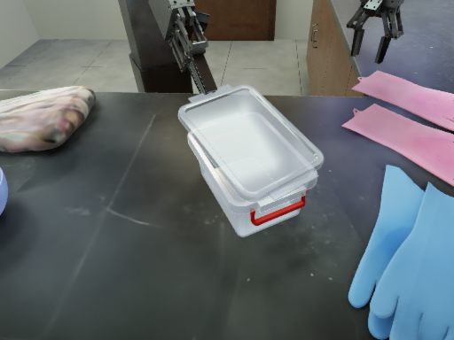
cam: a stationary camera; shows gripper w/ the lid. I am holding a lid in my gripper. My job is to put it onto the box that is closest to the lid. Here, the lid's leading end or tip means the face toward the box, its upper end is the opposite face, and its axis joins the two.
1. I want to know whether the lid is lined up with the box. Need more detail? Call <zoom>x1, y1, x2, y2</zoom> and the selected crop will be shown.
<zoom>120, 0, 360, 240</zoom>
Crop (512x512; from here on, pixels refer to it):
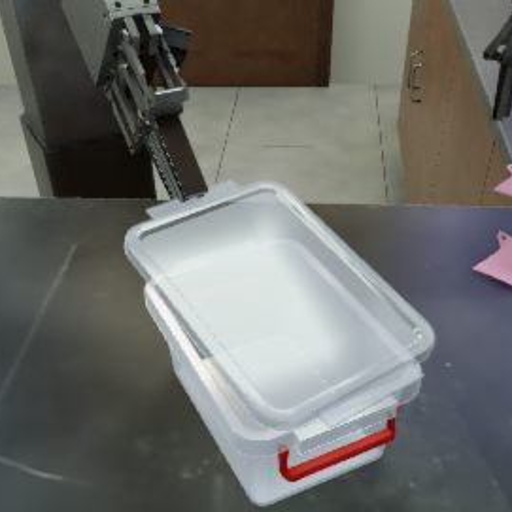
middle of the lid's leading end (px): (272,292)
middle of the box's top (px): (272,323)
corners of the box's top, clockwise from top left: (133,273), (287,227), (442,384), (250,461)
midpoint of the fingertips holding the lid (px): (190,198)
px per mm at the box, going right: 1.4
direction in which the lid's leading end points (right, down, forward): [-0.07, 0.61, 0.79]
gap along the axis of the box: 26.9 mm
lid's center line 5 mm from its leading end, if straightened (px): (272,286)
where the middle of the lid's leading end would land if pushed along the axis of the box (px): (272,321)

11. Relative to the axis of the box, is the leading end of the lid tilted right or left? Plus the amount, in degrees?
7° left

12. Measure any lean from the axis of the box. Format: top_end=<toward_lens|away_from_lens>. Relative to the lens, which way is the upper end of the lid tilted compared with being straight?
top_end=toward_lens

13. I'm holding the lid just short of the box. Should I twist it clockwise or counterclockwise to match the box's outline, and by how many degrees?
Clockwise, 8 degrees.

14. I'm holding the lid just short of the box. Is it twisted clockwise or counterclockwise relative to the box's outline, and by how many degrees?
Counterclockwise, 8 degrees.

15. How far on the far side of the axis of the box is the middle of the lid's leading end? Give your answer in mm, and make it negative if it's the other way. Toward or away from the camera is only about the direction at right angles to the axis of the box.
2.4
